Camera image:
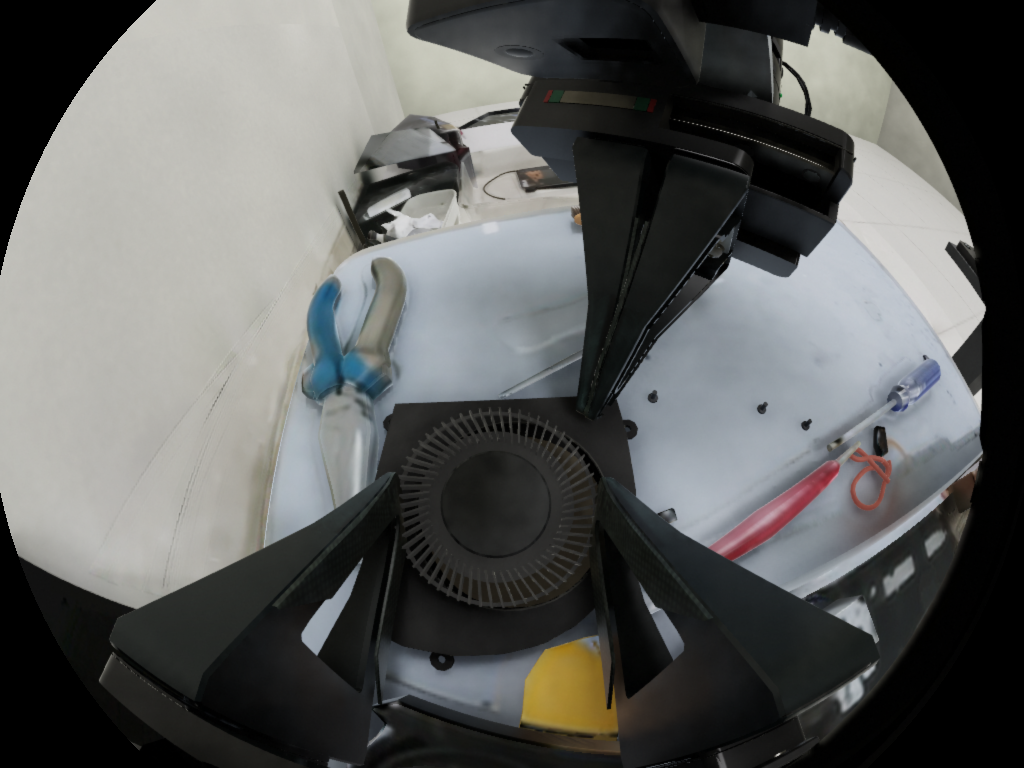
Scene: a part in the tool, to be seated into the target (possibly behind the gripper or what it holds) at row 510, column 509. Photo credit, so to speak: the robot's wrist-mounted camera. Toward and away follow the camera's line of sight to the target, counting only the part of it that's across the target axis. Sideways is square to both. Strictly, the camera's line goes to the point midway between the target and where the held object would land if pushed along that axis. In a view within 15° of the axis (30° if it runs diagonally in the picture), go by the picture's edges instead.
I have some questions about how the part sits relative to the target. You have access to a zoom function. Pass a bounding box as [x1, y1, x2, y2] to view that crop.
[300, 300, 730, 730]
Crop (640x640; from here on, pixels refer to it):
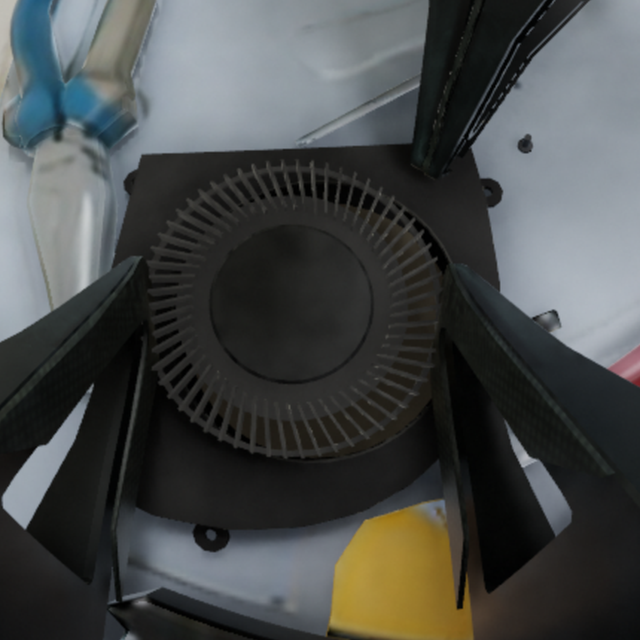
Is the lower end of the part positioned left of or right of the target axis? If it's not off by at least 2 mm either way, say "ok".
left
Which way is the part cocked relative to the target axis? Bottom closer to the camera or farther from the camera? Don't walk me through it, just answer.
farther
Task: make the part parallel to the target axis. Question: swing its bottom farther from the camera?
no
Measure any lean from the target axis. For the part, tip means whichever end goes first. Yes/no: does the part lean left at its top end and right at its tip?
no
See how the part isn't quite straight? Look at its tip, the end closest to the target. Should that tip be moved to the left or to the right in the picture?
Right
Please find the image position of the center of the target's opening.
(311, 312)
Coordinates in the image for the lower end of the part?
(291, 306)
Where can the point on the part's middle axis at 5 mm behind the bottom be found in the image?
(291, 302)
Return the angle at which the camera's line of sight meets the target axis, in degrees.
17°
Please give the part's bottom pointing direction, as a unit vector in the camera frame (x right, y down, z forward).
[-0.02, 0.47, 0.88]
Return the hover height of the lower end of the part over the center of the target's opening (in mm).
6 mm
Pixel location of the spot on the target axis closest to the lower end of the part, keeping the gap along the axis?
(306, 305)
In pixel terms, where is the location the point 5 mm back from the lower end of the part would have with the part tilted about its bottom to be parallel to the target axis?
(287, 299)
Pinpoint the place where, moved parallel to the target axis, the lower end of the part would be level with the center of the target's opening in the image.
(296, 313)
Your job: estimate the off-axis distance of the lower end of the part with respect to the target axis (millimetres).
3 mm
